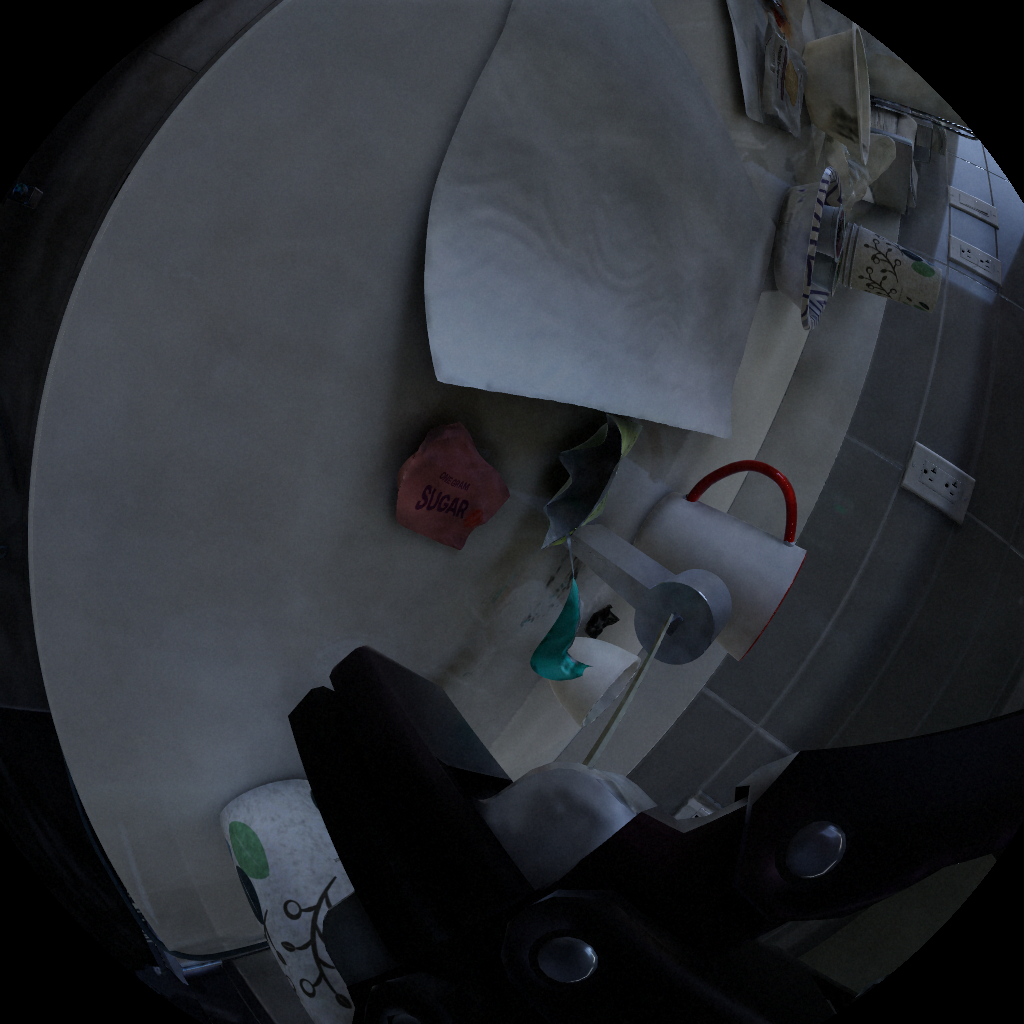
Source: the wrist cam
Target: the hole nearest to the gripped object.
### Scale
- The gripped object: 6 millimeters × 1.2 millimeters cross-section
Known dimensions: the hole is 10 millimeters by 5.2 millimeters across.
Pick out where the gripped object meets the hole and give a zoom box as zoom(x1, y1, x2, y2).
zoom(600, 560, 700, 660)
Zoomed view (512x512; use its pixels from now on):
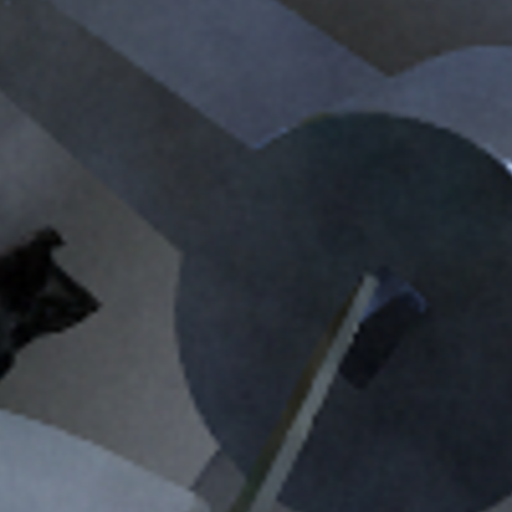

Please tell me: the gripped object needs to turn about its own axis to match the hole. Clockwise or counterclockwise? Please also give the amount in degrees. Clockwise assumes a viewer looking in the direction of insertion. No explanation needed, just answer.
0.5 deg counterclockwise

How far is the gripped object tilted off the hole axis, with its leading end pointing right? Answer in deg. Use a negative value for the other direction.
-11.9

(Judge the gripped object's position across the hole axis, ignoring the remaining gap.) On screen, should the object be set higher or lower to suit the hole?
lower

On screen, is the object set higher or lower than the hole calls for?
higher
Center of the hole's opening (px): (372, 328)
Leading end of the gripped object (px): (354, 299)
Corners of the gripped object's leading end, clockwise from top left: (369, 267), (381, 275), (340, 331), (328, 322)
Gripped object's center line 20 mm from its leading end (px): (318, 374)
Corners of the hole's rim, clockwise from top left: (381, 263), (429, 301), (362, 393), (315, 354)
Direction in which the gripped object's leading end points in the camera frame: [0.48, -0.03, 0.87]
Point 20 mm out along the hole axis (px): (284, 395)
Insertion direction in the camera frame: [0.65, -0.01, 0.76]
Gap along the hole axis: 0.002 m
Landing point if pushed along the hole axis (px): (361, 294)
